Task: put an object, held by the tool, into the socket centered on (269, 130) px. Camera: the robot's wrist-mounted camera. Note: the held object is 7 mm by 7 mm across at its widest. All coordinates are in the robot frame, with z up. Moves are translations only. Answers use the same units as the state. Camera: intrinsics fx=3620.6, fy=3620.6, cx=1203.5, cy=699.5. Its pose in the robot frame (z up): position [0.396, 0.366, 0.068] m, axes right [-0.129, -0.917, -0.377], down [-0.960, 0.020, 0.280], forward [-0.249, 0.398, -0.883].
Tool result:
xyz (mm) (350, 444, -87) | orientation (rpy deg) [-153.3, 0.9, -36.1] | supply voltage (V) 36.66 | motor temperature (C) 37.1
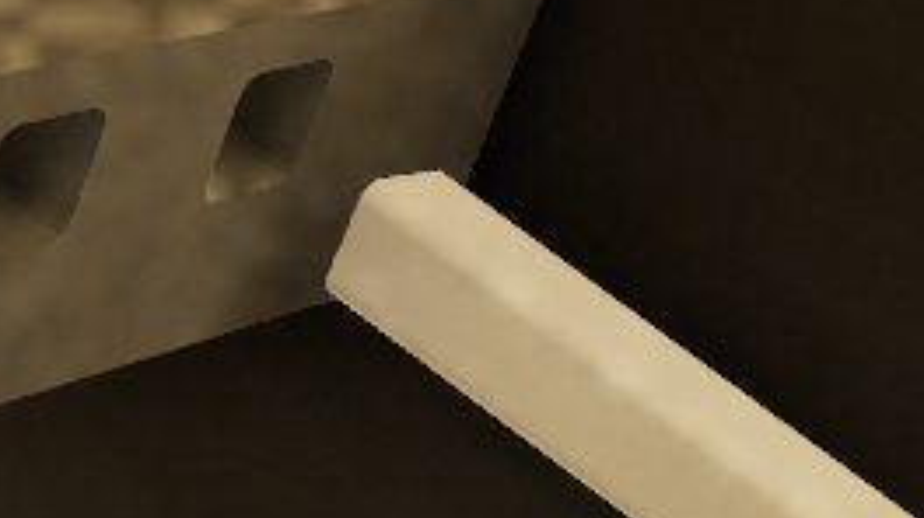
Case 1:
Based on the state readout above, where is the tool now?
(350, 444, -87)

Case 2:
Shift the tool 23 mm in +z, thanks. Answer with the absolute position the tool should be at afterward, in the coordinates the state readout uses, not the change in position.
(350, 444, -64)

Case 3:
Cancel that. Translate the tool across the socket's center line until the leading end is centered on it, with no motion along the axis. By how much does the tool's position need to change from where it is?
(3, -2, 5)
